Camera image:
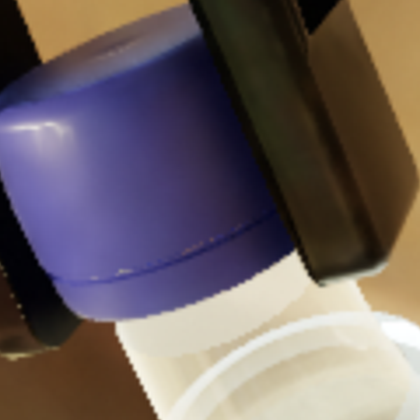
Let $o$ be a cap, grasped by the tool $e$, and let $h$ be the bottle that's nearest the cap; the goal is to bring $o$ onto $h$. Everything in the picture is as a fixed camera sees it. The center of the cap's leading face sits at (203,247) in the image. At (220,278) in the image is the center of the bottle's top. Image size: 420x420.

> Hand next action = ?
Tilt the cap's top 4° to the left and 9° toward the viewer, pivoting on its leading end. Shift the cap 1.7 mm toward the viewer. Then guide it straight on.
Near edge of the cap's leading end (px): (229,293)
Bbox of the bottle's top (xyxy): [115, 208, 329, 356]
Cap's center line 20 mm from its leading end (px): (124,65)
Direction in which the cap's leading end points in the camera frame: [0.38, 0.90, 0.22]
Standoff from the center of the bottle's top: 2.9 mm
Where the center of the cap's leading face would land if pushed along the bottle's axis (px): (215,271)
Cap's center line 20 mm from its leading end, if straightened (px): (115,79)
